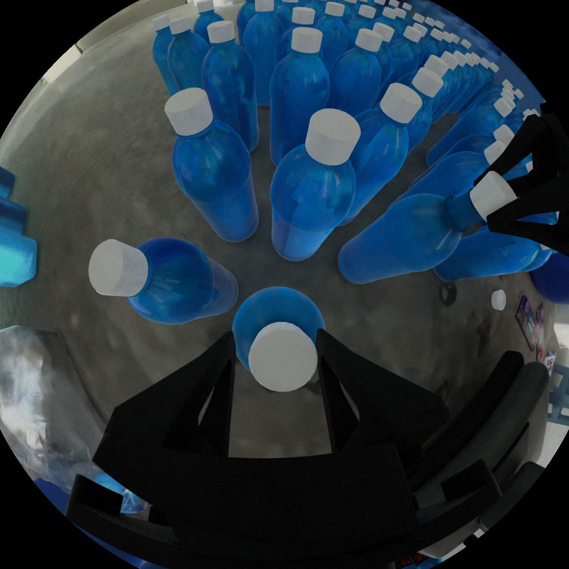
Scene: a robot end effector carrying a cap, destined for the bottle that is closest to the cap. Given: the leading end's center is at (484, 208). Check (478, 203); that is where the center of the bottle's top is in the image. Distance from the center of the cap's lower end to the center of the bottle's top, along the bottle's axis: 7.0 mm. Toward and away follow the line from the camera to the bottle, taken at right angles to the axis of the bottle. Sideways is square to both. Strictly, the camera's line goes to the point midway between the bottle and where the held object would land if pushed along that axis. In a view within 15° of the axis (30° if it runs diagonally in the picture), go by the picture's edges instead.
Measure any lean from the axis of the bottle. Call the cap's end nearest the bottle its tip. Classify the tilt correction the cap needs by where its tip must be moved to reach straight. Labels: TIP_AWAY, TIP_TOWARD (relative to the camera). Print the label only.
TIP_AWAY
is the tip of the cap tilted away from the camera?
no
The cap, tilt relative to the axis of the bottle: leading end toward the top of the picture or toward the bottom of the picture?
down
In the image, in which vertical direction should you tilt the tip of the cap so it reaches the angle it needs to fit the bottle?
Up
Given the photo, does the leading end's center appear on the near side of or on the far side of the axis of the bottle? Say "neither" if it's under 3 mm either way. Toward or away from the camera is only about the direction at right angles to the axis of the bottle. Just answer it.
near side
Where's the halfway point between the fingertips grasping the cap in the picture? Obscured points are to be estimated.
(481, 205)
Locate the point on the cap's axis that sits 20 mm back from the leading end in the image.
(502, 191)
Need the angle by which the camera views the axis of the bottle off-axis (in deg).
59.1°
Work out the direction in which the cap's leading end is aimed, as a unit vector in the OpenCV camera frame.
[-0.07, 0.34, 0.94]
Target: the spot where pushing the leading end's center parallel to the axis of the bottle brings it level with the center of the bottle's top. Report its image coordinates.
(478, 211)
